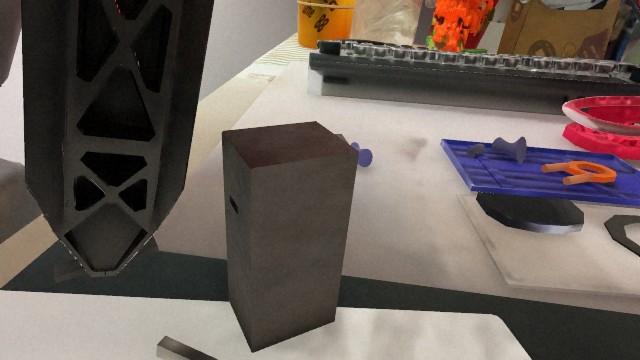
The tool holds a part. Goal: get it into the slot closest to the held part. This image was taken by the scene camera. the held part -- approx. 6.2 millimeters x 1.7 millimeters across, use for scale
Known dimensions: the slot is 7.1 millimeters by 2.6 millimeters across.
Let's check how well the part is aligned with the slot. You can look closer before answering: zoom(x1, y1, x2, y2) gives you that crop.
zoom(20, 40, 340, 360)
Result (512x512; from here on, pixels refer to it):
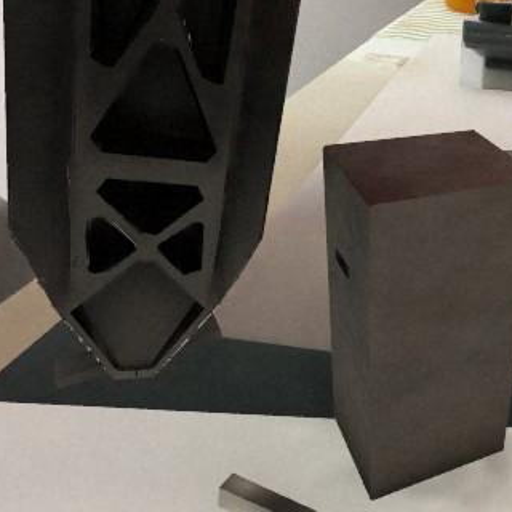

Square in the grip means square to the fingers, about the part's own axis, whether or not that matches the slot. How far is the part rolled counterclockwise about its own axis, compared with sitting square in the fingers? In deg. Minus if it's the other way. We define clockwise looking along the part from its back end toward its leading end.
6

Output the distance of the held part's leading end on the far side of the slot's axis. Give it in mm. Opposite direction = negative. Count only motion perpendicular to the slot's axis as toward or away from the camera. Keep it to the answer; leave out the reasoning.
7.7

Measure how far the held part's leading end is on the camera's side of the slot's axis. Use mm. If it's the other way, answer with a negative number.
-7.7

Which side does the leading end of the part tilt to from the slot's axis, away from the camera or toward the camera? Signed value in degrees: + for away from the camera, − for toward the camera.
-2

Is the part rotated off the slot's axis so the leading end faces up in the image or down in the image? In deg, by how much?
Up, 5°

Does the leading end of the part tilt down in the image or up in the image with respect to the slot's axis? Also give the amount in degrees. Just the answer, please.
Up, 5°
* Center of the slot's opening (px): (341, 262)
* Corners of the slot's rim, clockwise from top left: (335, 246), (348, 266), (348, 279), (335, 259)
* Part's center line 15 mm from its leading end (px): (118, 356)
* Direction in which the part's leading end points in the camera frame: [0.87, -0.26, 0.43]
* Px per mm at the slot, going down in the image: 5.8
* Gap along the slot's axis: 20.5 mm
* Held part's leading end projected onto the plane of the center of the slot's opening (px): (338, 298)
